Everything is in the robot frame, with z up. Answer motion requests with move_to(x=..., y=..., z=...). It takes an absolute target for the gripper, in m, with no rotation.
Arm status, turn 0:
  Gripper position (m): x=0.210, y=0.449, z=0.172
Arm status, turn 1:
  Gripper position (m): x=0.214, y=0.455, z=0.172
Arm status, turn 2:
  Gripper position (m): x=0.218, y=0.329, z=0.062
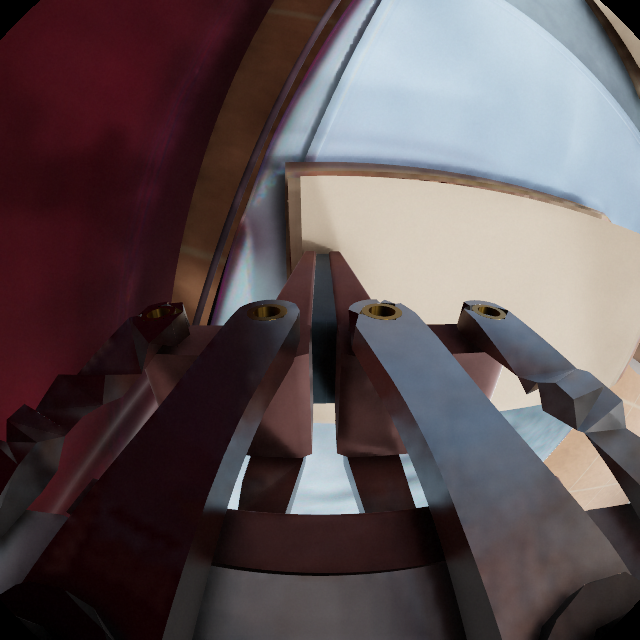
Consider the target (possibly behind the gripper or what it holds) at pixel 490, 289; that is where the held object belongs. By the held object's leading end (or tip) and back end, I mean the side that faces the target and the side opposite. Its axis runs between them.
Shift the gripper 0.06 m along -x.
move_to(x=0.158, y=0.329, z=0.062)
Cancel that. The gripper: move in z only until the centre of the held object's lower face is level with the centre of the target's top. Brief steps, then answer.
Now at x=0.218, y=0.329, z=0.062
Move by x=0.000, y=0.000, z=-0.040
x: 0.218 + 0.000 = 0.218
y: 0.329 + 0.000 = 0.329
z: 0.062 - 0.040 = 0.022
Answer: move_to(x=0.218, y=0.329, z=0.022)
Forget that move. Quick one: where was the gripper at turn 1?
x=0.214, y=0.455, z=0.172
